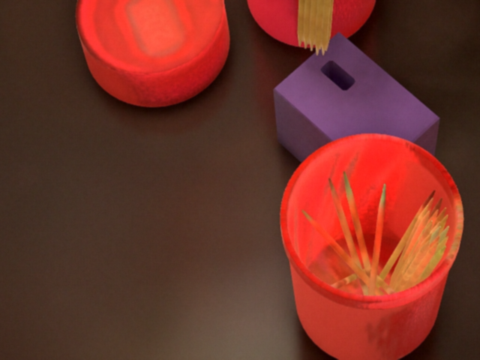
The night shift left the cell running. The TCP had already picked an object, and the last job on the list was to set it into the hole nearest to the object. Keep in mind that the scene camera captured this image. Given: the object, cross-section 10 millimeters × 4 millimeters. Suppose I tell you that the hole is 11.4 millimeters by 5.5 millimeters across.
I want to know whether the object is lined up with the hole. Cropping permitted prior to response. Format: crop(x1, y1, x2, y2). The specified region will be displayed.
crop(220, 0, 370, 150)
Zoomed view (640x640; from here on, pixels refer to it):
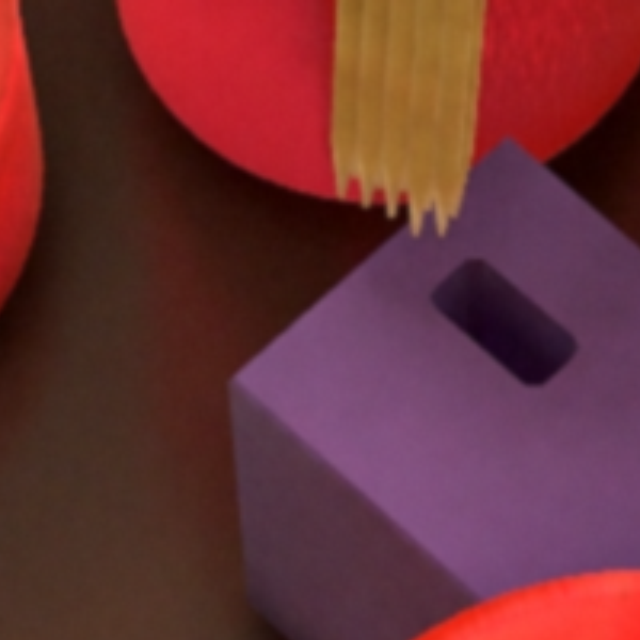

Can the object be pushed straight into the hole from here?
Not yet. Swing the object's top 3° to the left and 3° toward the viewer, pivoting on its lower end. Twist it 17° clockwise, as seen from its top. Move the object 8 mm to the right and 4 mm toward the viewer. Then push it straight in.

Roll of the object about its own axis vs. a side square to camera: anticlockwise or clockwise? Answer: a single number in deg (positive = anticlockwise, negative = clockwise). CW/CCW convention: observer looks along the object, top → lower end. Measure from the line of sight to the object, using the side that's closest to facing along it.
-25
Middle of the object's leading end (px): [397, 211]
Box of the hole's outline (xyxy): [423, 251, 586, 393]
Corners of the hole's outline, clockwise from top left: [423, 297], [475, 251], [586, 346], [533, 393]
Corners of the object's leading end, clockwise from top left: [352, 172], [458, 221], [441, 249], [335, 200]
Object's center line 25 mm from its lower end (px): [409, 15]
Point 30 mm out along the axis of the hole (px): [504, 113]
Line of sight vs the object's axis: 32°
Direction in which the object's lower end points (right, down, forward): [0.01, 0.46, 0.89]
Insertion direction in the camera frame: [0.06, 0.41, 0.91]
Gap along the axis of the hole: 10 mm
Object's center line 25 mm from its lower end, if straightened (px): [390, 30]
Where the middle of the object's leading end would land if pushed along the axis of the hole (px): [399, 276]
